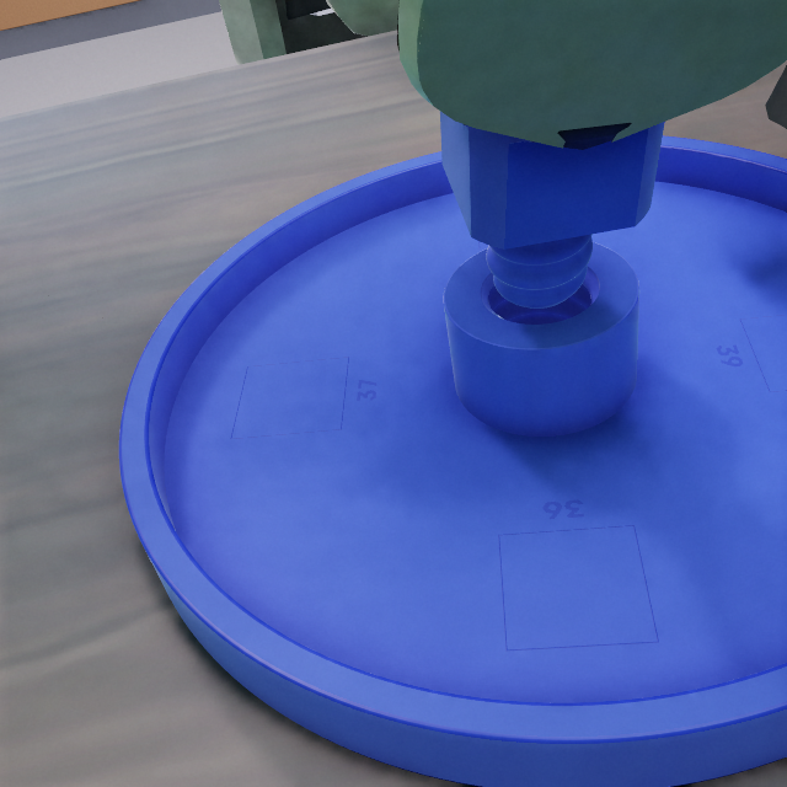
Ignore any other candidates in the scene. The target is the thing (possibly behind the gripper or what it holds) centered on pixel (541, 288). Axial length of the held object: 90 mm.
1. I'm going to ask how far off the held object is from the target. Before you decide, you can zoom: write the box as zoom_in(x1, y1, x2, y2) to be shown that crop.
zoom_in(350, 150, 640, 440)
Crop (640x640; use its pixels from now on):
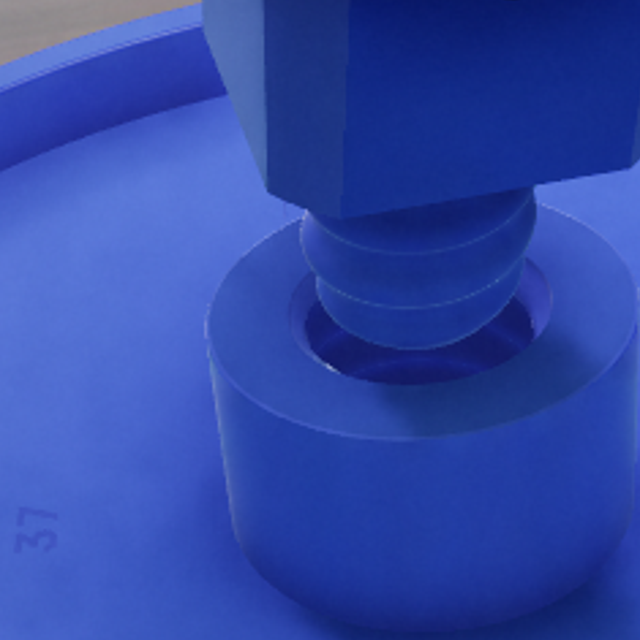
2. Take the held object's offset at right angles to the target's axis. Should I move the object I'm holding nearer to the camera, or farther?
I should move it farther.
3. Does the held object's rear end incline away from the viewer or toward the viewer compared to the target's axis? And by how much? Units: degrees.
Toward, 6°
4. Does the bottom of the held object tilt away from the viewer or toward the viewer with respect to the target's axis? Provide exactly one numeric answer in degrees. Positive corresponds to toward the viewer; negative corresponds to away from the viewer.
-6
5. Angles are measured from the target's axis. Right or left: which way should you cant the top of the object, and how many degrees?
Left, 5 degrees
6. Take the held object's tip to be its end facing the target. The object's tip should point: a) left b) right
b
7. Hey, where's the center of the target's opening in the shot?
(422, 304)
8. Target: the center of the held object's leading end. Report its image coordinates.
(408, 298)
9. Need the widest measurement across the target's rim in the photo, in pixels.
257 px
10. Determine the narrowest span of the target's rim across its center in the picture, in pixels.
148 px
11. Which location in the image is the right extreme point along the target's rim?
(553, 294)
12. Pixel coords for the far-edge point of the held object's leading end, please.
(406, 241)
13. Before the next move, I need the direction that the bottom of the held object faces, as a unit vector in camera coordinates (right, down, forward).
[0.07, 0.68, 0.73]
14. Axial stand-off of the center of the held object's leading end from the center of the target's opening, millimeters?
3.8 mm
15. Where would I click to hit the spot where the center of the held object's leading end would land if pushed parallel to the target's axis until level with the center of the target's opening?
(410, 329)
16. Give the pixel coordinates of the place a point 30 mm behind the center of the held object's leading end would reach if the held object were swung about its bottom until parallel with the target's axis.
(391, 24)
